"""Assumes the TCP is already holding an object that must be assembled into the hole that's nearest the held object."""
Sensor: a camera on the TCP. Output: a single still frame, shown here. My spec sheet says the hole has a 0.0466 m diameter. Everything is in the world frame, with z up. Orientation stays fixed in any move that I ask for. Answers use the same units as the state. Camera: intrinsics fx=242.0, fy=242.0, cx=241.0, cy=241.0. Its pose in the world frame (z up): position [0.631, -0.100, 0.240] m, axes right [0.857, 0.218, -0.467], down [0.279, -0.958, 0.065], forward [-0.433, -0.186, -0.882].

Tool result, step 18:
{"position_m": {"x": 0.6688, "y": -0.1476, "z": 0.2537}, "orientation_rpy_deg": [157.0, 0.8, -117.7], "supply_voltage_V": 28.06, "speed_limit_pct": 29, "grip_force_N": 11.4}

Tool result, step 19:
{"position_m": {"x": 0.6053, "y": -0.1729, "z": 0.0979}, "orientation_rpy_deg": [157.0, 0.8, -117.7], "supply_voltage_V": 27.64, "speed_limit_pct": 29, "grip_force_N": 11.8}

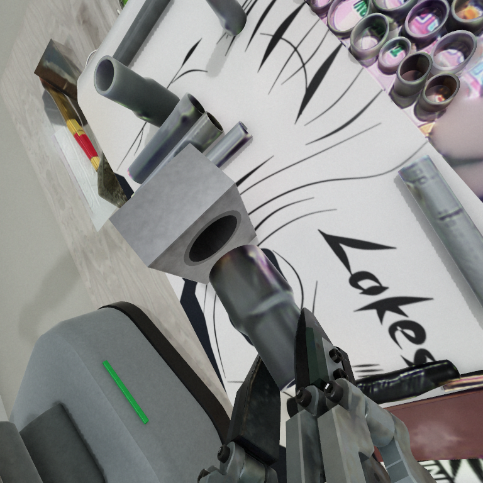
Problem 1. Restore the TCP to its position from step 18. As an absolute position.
{"x": 0.6688, "y": -0.1476, "z": 0.2537}
